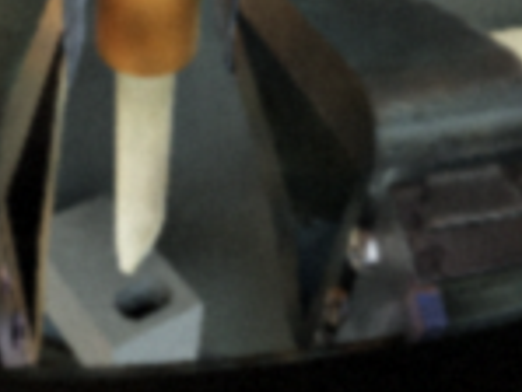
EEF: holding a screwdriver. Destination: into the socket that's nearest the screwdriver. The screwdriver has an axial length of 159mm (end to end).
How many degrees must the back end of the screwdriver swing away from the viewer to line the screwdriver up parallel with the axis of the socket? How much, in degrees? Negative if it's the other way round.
5
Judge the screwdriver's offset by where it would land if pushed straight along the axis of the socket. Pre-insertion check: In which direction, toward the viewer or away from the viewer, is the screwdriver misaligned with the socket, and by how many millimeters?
Away from the viewer, 6.2 mm
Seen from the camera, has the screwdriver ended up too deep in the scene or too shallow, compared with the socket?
Too deep
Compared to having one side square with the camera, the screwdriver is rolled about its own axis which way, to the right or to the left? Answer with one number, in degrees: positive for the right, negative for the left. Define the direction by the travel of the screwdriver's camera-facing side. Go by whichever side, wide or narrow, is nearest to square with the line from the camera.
-28
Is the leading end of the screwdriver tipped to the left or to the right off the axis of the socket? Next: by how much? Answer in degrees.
1° left
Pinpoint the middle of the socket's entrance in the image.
(143,298)
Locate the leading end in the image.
(137,256)
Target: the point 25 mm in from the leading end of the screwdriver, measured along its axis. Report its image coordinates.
(140,200)
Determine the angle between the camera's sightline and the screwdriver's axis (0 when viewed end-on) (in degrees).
32
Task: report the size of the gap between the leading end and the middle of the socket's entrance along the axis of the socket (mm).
10.8
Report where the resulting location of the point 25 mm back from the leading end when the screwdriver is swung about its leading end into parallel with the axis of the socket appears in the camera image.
(139,193)
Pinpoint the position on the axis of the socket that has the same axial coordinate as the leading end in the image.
(144,275)
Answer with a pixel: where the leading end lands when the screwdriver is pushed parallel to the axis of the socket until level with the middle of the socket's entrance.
(137,279)
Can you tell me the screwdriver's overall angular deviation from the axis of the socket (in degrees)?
5
